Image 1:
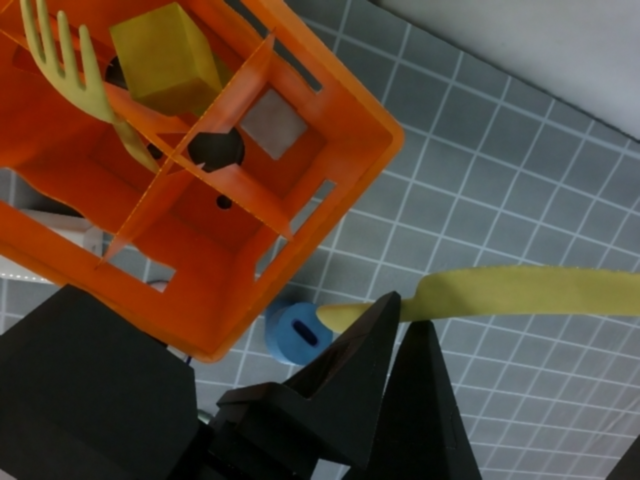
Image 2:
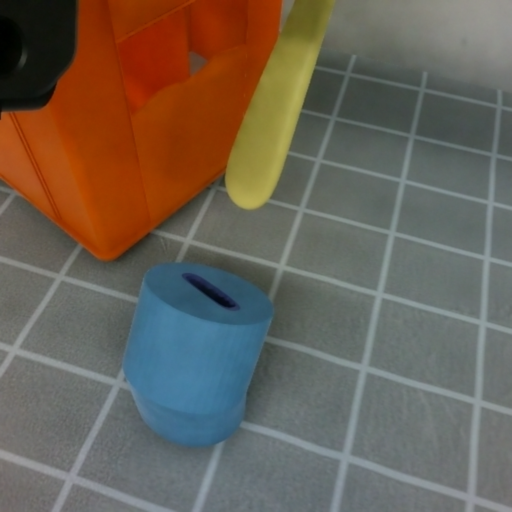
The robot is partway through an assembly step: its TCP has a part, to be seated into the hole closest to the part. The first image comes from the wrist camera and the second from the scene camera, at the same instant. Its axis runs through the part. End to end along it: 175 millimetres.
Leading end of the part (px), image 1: [322, 320]
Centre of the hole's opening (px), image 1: [305, 333]
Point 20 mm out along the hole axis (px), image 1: [315, 331]
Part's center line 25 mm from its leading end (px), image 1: [340, 317]
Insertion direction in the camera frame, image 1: [-0.39, 0.30, 0.87]
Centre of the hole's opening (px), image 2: [210, 290]
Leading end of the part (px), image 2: [239, 206]
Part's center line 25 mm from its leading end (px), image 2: [264, 136]
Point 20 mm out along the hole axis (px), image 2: [226, 238]
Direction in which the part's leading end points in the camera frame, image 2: [-0.34, 0.88, 0.33]
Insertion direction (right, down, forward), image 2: [-0.29, 0.90, 0.31]
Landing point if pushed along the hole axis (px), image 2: [216, 284]
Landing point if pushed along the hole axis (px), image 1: [306, 323]
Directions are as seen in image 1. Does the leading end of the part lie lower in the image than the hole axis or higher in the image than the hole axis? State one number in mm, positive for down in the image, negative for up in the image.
-6.7
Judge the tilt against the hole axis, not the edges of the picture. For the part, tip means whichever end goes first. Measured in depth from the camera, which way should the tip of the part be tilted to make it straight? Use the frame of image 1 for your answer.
Away from the camera
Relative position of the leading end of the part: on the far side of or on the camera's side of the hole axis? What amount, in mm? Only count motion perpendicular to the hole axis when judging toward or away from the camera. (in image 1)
2.2 mm to the far side
